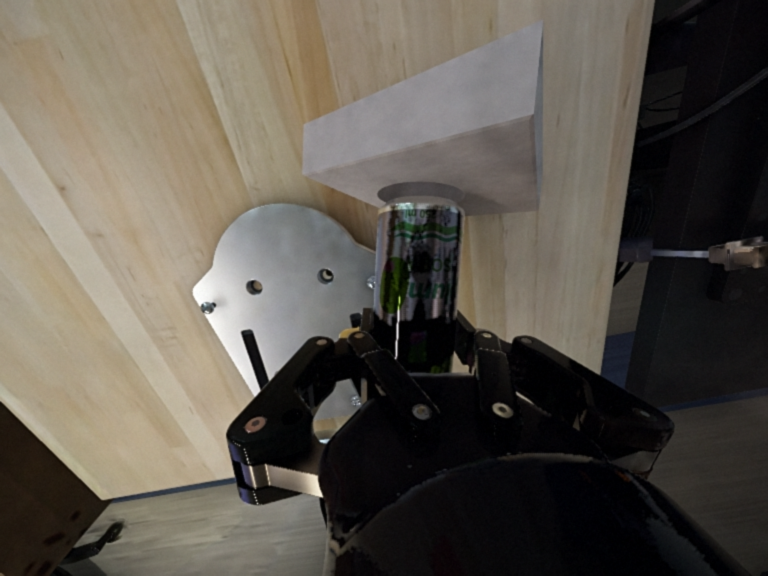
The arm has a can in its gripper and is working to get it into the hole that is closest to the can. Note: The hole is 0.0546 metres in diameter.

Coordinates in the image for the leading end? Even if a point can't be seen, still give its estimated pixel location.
[420, 205]
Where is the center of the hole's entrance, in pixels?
[419, 197]
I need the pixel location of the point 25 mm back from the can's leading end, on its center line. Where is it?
[418, 246]
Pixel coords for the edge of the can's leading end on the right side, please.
[459, 206]
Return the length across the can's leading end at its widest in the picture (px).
76
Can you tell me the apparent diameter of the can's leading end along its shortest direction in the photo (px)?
19
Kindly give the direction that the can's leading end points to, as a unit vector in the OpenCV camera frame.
[0.05, -0.99, -0.10]
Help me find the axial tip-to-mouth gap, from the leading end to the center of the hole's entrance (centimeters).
0.63
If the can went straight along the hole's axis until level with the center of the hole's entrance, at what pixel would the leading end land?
[421, 195]
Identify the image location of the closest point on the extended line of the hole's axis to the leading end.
[419, 207]
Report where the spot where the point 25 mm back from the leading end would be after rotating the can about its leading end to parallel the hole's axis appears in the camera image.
[418, 246]
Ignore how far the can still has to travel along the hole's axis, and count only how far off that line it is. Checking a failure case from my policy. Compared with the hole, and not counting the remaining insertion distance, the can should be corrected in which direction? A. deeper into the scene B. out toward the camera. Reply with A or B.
A
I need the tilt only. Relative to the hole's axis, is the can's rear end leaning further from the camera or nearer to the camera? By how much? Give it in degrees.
1° further
